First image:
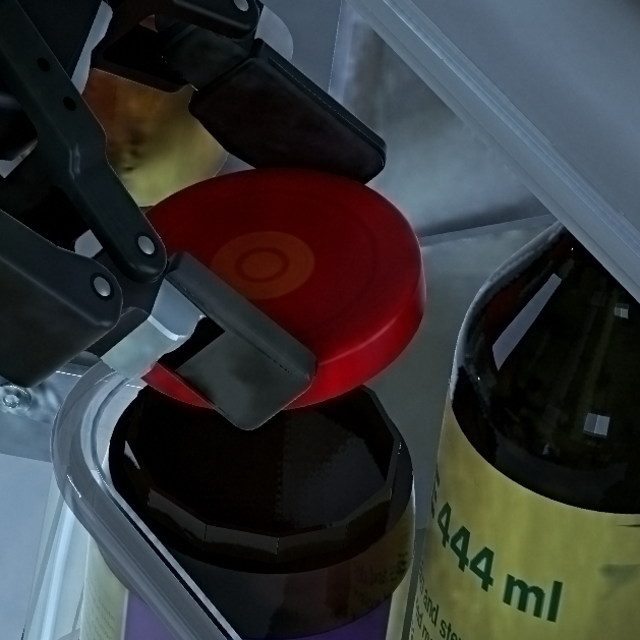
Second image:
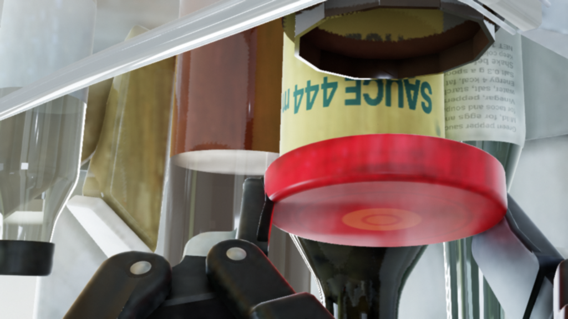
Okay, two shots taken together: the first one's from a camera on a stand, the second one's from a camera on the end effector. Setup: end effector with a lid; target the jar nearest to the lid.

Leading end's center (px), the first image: (267, 306)
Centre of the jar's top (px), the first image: (263, 438)
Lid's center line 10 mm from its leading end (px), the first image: (262, 268)
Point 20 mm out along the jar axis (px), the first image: (274, 367)
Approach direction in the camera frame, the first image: [-0.08, 0.73, 0.68]
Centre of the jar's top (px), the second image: (390, 49)
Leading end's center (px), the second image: (380, 181)
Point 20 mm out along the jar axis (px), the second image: (390, 116)
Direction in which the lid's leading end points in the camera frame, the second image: [0.04, -0.93, 0.38]
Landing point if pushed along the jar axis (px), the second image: (379, 45)
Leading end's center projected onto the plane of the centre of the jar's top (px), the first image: (246, 446)
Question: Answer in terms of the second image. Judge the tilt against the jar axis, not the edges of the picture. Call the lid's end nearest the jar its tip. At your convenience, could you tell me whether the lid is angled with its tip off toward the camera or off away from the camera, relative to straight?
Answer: Away
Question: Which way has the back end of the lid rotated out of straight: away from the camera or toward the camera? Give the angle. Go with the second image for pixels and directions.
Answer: Toward the camera, 12°
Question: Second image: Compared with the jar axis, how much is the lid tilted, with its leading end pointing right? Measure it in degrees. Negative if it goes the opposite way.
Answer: -1
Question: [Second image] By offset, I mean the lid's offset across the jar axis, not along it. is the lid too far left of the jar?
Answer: yes
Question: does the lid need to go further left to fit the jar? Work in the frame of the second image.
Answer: no
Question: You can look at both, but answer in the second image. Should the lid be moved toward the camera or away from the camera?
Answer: away from the camera
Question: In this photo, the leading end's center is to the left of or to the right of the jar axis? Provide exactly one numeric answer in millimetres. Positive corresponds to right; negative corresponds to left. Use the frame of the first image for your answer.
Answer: -3.3
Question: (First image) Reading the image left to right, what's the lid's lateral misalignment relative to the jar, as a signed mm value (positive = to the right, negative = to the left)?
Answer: -3.3 mm
